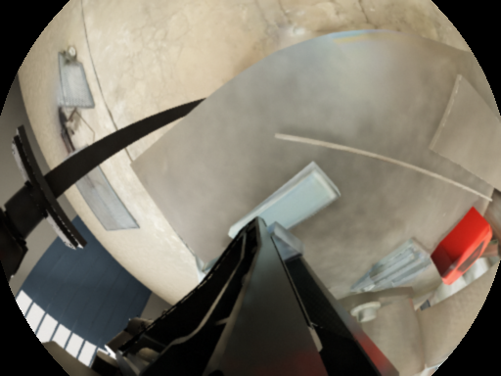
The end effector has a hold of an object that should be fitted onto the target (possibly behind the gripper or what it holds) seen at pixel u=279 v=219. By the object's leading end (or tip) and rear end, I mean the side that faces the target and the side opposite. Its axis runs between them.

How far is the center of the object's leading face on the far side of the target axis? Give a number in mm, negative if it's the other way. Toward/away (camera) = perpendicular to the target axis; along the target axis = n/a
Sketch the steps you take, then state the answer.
Leading end at (245, 257), target at (279, 219)
Gap along the axis ≈ 9.8 mm
Pushed straight on, it lands at (248, 243)
Its miss has a component of 27.6 px to the far side
Scale that way ≈ 1.3 px/mm
Offset = 27.6 / 1.3 = 21.2 mm
Answer: 21.2

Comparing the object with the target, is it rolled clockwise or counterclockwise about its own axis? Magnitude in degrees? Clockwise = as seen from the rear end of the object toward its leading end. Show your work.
Across its leading end, its midline runs from (232, 248) to (259, 265)
Matched to the target, that would run from (232, 247) to (258, 265)
So it's rolled about 1° counterclockwise
Answer: 1° counterclockwise

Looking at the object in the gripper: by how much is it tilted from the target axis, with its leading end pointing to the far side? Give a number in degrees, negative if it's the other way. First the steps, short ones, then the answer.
Leading end at (245, 257)
10 mm back along its center line: (240, 273)
If it were straight, that would be at (242, 273)
The difference has a component of 0.1 px to the far side
At about 0.95 px/mm, that's 0.1 / 0.95 = 0.1 mm
Its rear end leans asin(0.1 / 10) = 1° that way, so its leading end points to the near side
Answer: -1

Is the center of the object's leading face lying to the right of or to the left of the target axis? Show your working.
Leading end at (245, 257), target at (279, 219)
Gap along the axis ≈ 9.8 mm
Pushed straight on, it lands at (248, 243)
Its miss has a component of 26.9 px left
Scale that way ≈ 1.94 px/mm
Offset = 26.9 / 1.94 = 13.9 mm
Answer: Left

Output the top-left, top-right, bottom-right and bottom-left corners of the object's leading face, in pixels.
(205, 263), (276, 220), (305, 244), (228, 277)

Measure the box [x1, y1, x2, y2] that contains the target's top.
[227, 167, 342, 252]

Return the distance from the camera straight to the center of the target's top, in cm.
8.6 cm

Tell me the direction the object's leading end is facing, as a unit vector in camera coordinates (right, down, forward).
[0.23, -0.54, 0.81]
